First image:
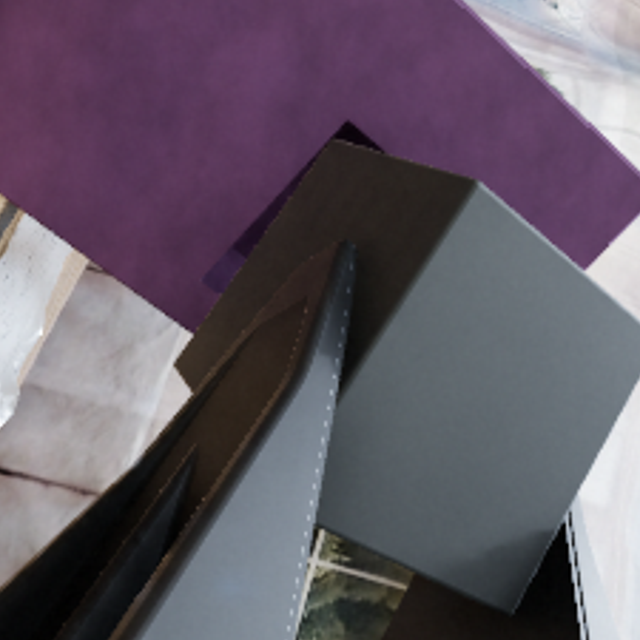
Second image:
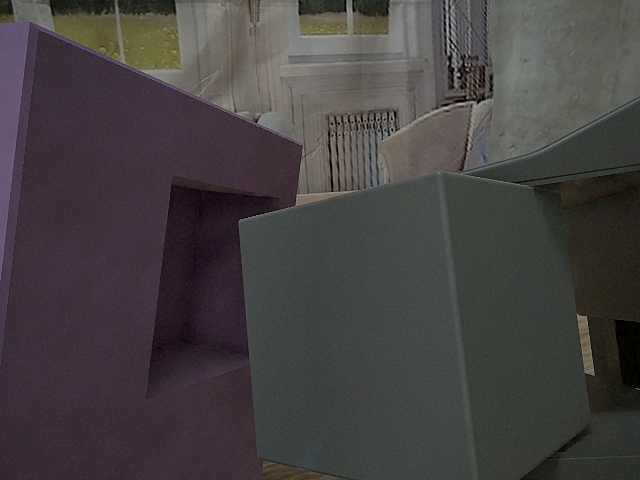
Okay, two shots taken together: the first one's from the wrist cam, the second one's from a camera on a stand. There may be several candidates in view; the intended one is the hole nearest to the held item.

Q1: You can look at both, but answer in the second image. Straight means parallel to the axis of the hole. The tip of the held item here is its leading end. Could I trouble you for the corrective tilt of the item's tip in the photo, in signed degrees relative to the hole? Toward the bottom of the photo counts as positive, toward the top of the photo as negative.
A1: -10°
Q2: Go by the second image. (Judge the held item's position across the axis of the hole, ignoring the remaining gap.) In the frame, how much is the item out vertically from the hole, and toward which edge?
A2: 5 mm, toward the bottom edge
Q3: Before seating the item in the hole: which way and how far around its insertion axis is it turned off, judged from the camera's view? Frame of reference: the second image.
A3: counterclockwise 2°
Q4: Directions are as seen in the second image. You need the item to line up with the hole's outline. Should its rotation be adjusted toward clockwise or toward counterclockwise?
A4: It should be adjusted toward clockwise.
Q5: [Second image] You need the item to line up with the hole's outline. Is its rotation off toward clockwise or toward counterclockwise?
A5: It's off toward counterclockwise.
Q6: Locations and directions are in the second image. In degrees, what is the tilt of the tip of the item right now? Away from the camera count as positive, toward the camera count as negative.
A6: +22°
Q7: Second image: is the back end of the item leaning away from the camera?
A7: no
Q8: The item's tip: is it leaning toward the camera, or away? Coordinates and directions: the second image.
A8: away
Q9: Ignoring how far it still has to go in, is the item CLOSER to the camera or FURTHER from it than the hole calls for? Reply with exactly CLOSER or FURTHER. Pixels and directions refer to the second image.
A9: CLOSER
